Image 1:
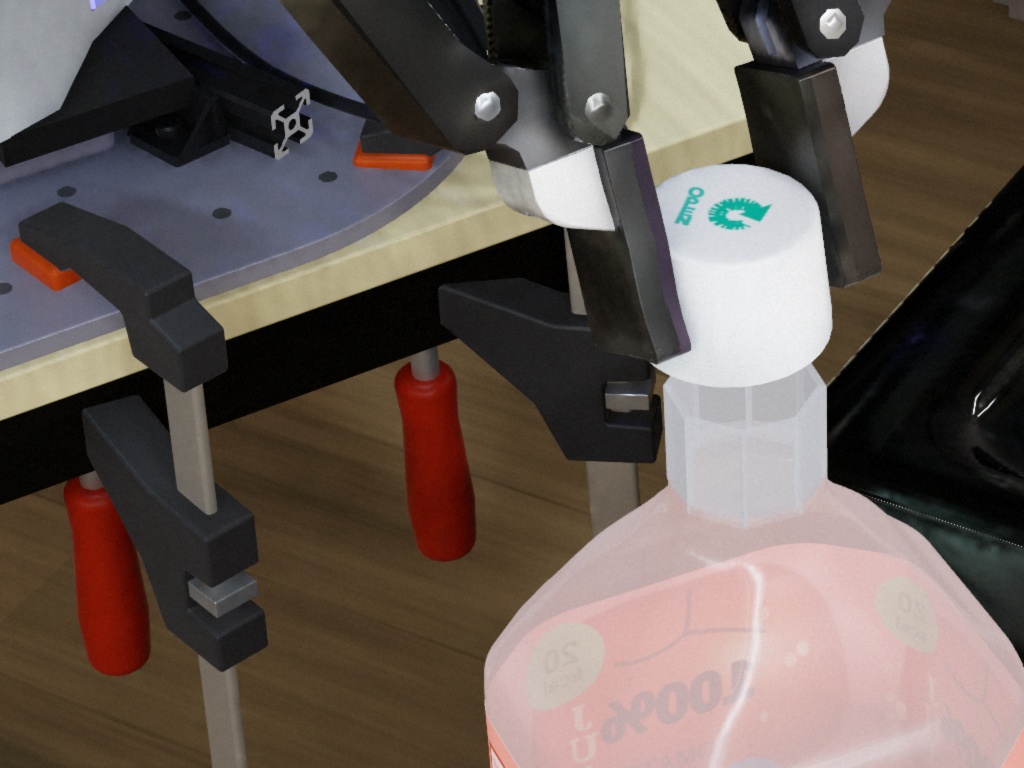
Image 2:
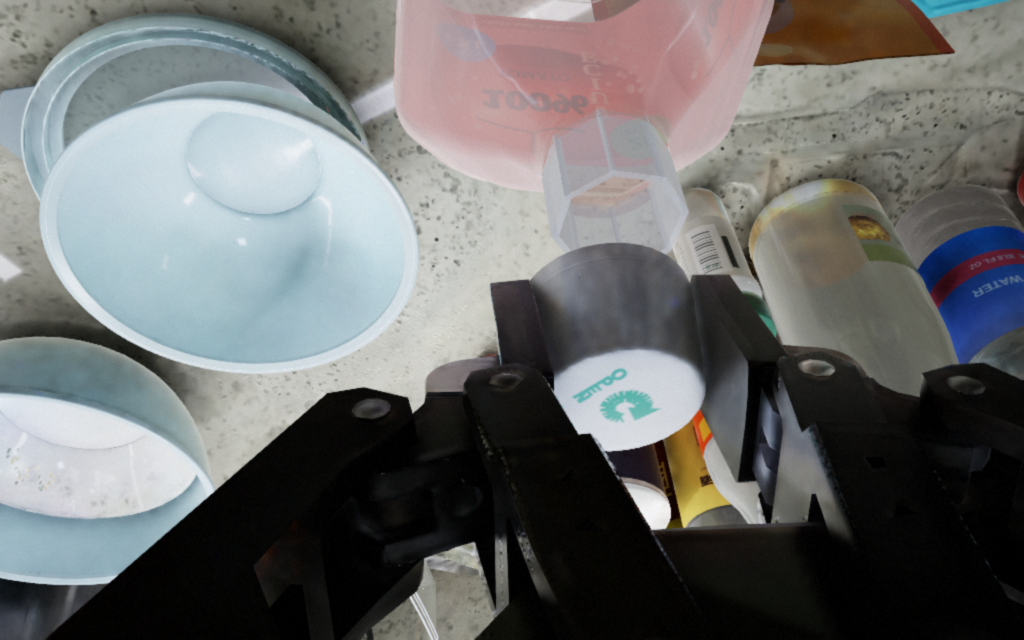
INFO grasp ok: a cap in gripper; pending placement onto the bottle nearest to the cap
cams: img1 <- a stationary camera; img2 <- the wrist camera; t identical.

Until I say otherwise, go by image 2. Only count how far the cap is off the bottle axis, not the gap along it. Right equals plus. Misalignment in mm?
-6.2 mm
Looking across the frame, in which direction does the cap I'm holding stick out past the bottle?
To the left.
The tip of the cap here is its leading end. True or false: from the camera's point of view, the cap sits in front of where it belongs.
False
